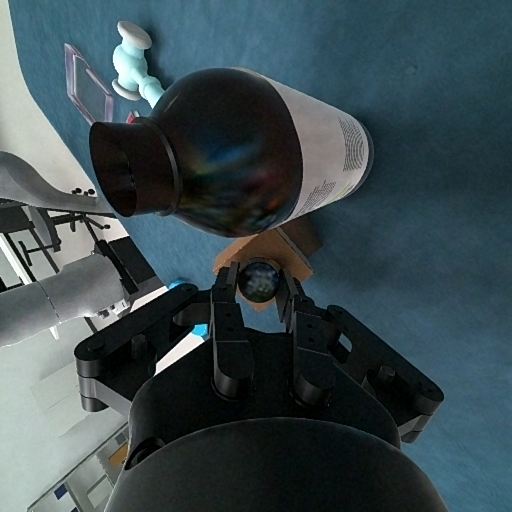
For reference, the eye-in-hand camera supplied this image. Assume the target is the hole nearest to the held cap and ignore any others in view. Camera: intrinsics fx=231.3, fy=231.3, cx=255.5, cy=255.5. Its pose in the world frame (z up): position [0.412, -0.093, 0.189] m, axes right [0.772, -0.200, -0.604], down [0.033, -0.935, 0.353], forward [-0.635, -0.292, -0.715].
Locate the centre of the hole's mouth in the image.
[262, 277]
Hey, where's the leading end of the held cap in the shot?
[258, 276]
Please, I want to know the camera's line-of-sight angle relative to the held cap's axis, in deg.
16
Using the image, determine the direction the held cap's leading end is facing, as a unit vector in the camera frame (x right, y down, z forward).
[-0.03, -0.19, 0.98]
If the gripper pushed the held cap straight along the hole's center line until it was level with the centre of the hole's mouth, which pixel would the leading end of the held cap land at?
[257, 272]
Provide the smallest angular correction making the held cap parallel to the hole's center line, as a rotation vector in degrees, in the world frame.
[11, -2, -10]
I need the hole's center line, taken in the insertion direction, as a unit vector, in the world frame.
[-0.62, 0.16, -0.77]
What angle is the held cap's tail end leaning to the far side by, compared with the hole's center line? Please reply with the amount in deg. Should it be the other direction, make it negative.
-15
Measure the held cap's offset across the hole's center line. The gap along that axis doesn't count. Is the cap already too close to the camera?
Yes
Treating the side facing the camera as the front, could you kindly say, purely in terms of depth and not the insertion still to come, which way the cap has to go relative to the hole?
Toward the back
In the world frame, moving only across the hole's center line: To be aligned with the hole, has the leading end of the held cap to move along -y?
yes
